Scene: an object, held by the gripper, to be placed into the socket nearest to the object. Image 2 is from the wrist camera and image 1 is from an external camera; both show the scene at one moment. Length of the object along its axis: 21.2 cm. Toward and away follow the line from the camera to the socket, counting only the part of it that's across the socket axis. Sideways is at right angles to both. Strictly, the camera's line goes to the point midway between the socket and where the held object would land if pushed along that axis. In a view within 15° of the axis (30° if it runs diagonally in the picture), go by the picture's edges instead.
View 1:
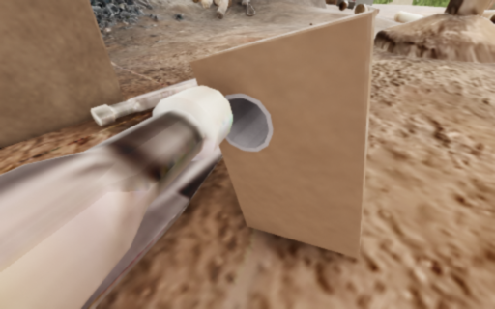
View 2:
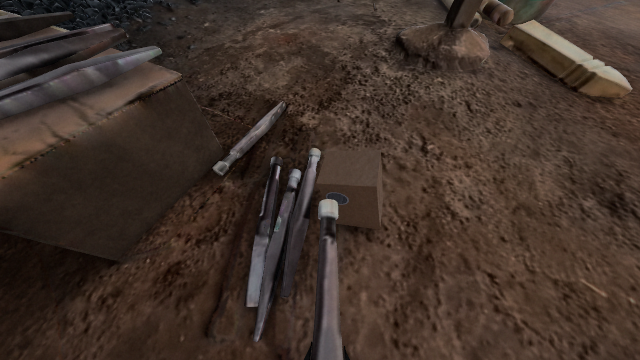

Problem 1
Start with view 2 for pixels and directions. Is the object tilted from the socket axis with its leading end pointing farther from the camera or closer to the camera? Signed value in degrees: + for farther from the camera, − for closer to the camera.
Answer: +7
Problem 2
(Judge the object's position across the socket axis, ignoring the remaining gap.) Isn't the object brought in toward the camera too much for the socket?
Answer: Yes
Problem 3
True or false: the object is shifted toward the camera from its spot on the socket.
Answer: True
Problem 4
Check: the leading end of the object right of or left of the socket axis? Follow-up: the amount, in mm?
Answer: left, 7.9 mm
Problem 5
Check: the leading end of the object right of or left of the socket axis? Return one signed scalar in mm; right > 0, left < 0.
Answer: -7.9
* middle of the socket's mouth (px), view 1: (242, 124)
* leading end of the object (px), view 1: (207, 113)
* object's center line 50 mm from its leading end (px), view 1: (58, 226)
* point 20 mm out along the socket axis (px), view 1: (213, 149)
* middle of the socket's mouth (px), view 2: (337, 198)
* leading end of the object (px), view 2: (328, 203)
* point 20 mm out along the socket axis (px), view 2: (333, 214)
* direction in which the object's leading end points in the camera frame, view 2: [0.04, -0.76, 0.65]
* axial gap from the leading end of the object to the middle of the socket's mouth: 12.4 mm
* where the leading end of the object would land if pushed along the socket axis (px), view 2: (331, 193)
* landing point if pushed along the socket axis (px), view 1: (226, 101)
